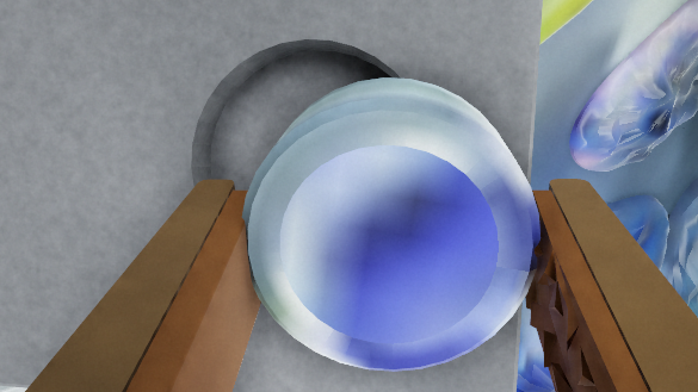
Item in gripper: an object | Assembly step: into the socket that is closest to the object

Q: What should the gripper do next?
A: Swing the object's rear end 17° toward the top of the picture, pivoting on its leading end. Move the object 11 mm to the left and 5 mm toward the top of the picture. Then guide it straight in.

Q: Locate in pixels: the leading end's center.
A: [389, 202]

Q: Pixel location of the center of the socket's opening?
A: [310, 162]

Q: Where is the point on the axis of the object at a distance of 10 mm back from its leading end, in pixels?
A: [388, 236]

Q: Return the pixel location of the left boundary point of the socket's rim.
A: [191, 162]

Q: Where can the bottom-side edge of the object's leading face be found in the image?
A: [390, 312]

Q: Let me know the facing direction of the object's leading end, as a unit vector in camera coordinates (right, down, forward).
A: [0.07, -0.32, 0.94]

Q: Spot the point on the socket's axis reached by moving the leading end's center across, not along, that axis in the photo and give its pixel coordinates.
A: [304, 162]

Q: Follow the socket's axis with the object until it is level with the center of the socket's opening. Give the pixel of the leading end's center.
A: [390, 199]

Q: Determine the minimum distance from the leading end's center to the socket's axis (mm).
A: 12 mm
